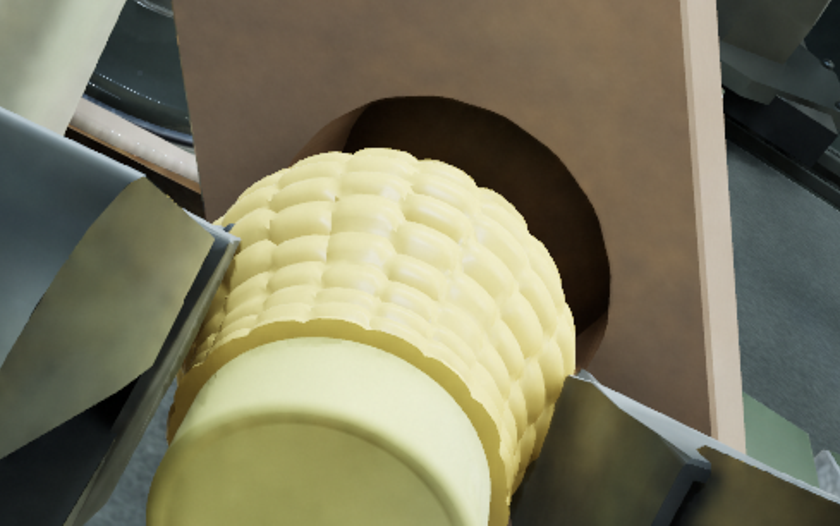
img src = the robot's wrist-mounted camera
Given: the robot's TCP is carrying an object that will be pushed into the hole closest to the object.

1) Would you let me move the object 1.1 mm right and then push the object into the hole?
Not yet. Tilt the object's back end 11 deg left and 6 deg up in the image, pivoting on its leading end. Then make that move, and slide it straight in.

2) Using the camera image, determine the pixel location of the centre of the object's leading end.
(380, 315)

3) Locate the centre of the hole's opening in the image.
(429, 270)

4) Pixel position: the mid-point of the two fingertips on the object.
(377, 328)

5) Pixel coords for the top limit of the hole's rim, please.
(433, 95)

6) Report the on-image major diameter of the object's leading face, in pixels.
367 px

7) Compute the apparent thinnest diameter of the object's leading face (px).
314 px

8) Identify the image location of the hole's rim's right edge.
(611, 296)

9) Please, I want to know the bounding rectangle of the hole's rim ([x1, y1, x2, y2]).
[268, 96, 610, 433]

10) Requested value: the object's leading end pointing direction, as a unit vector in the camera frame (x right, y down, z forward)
[0.19, -0.33, 0.93]

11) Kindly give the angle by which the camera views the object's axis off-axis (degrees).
31 deg

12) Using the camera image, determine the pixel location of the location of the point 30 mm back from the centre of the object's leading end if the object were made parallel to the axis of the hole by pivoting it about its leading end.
(255, 456)

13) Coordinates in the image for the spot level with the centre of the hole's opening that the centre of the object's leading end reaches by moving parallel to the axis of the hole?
(420, 269)

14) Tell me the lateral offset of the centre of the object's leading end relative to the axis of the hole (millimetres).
1.1 mm
